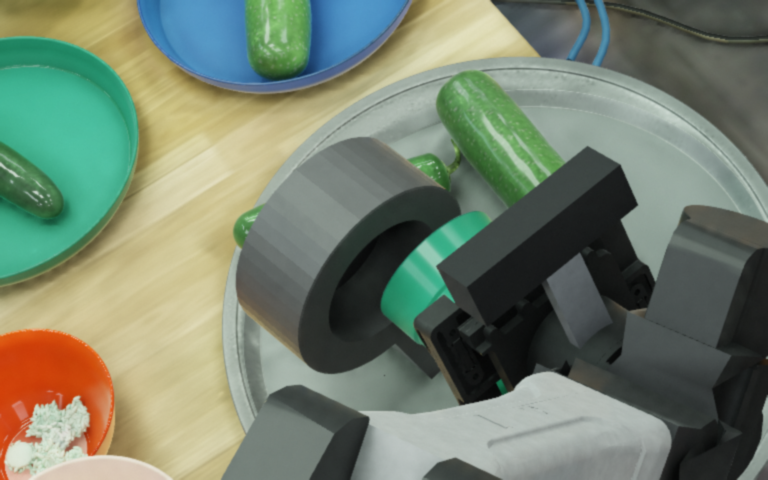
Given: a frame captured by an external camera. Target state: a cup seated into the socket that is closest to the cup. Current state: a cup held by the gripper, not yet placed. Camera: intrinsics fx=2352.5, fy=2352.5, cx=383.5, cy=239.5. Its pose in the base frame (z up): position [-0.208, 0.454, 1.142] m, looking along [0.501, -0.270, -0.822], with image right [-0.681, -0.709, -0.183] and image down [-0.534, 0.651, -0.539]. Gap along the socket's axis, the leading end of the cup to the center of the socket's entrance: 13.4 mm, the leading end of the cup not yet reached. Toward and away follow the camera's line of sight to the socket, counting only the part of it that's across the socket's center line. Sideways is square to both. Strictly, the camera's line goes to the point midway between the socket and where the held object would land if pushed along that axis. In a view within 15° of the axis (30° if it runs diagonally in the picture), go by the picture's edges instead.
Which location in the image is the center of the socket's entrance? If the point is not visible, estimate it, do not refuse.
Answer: (382, 281)
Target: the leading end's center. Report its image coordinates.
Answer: (434, 263)
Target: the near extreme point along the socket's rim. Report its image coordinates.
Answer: (353, 259)
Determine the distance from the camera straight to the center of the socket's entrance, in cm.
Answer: 123.0 cm
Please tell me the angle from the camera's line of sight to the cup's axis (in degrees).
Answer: 70
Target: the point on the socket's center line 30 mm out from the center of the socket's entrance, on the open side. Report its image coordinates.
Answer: (422, 313)
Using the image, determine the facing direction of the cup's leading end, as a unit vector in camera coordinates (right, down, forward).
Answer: [-0.65, -0.67, 0.36]
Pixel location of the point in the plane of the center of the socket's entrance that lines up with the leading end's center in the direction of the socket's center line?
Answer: (416, 249)
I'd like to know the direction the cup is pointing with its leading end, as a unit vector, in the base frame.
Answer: [0.98, -0.07, 0.19]
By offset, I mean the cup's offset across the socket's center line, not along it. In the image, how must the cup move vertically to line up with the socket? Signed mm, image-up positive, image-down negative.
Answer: -24 mm
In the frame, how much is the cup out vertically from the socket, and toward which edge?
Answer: 24 mm, toward the top edge
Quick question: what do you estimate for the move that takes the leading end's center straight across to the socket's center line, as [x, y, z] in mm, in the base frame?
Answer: [0.0, 25.3, -0.4]
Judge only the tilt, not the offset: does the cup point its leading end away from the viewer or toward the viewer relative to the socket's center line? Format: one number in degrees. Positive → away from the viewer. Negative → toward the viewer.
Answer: -9
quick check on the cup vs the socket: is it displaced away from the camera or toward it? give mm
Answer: away from the camera, 7 mm
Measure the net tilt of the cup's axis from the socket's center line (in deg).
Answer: 12
